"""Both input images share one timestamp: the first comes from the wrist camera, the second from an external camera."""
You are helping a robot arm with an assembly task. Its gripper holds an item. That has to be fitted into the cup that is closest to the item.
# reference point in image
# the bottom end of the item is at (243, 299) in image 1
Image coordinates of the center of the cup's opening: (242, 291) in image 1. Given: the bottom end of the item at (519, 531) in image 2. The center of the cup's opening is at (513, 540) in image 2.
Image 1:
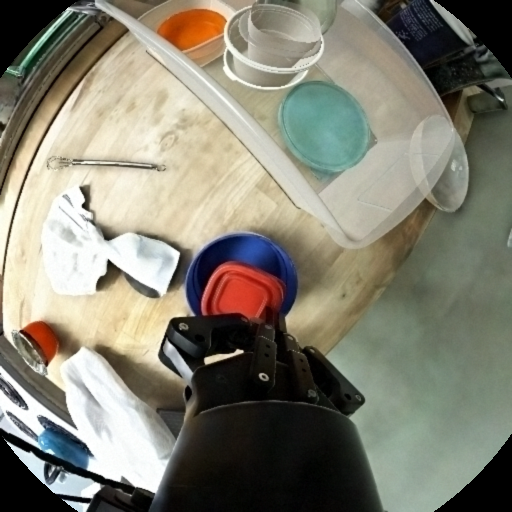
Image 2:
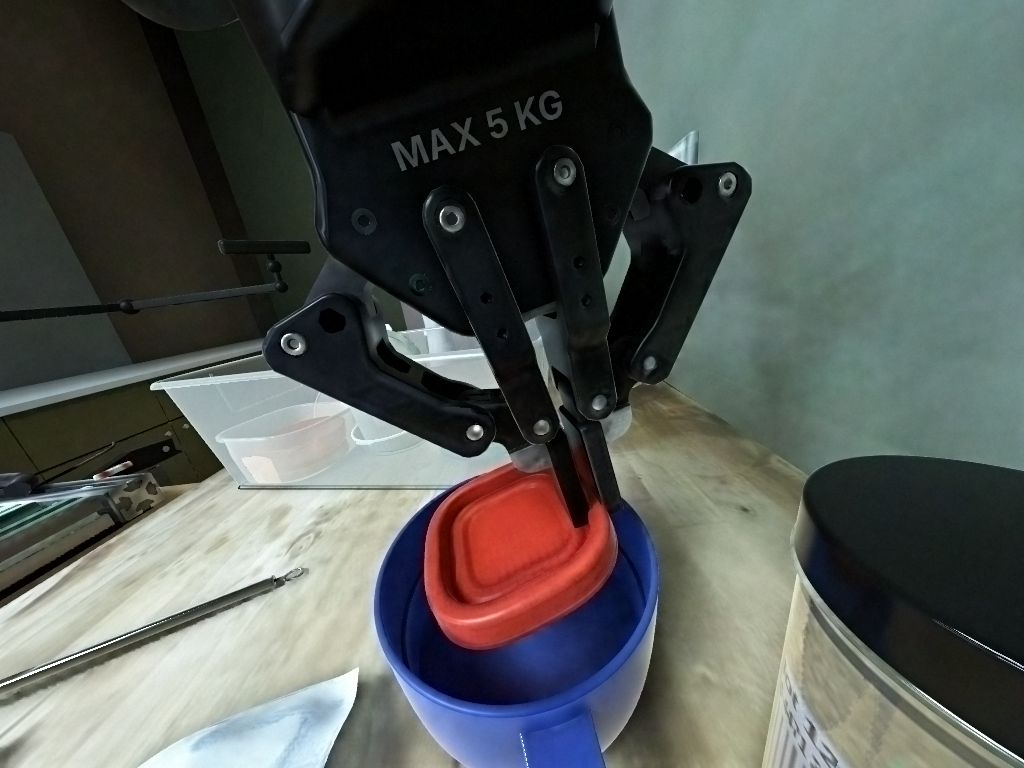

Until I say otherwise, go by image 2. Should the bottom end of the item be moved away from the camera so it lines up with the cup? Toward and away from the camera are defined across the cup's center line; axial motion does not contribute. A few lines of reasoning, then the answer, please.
Image 2: leading end at (519, 531), cup at (513, 540)
Image 1: leading end at (243, 299), cup at (242, 291)
Let g be the gap along the axis, d the offset away from image 2's camera, and s the offset to the right in image 2
s ≈ 3.1 mm
In image 2 it looks 2.5 mm out along the axis: 0.72 g + 0.69 d - 0.01 s = 2.5
In image 1 it looks 7.9 mm out along the axis: 0.41 g - 0.69 d + 0.59 s = 7.9
Solving: g = 7.6 mm, d = -4.3 mm
Answer: yes

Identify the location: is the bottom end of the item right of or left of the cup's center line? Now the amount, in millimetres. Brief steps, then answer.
Leading end at (519, 531), cup at (513, 540)
Gap along the axis ≈ 7.6 mm
Pushed straight in, it lands at (521, 546)
Its miss has a component of 7.6 px right
Scale that way ≈ 2.5 px/mm
Offset = 7.6 / 2.5 = 3.0 mm
Answer: right, 3.0 mm

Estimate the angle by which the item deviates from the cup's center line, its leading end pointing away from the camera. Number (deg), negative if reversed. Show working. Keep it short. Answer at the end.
Leading end at (519, 531)
10 mm back along its center line: (510, 512)
If it were straight, that would be at (515, 510)
The difference has a component of 0.7 px toward the camera
At about 1.83 px/mm, that's 0.7 / 1.83 = 0.4 mm
Its tail end leans asin(0.4 / 10) = 2° that way, so its leading end points away from the camera
Answer: +2

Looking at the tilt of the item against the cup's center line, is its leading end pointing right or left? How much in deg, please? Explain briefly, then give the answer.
Leading end at (519, 531)
10 mm back along its center line: (510, 512)
If it were straight, that would be at (515, 510)
The difference has a component of 5.4 px left
At about 2.66 px/mm, that's 5.4 / 2.66 = 2.0 mm
Its tail end leans asin(2.0 / 10) = 12° that way, so its leading end points right
Answer: right, 12°
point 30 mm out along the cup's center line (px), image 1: (245, 306)
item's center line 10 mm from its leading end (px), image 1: (242, 304)
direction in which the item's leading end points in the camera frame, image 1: [0.06, -0.18, 0.98]
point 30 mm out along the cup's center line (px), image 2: (502, 477)
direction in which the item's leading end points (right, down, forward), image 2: [0.33, 0.88, 0.34]
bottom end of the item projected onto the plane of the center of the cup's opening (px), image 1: (243, 296)

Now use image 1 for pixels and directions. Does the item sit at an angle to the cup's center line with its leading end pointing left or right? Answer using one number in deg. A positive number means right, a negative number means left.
+10

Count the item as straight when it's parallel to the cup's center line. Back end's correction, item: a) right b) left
a
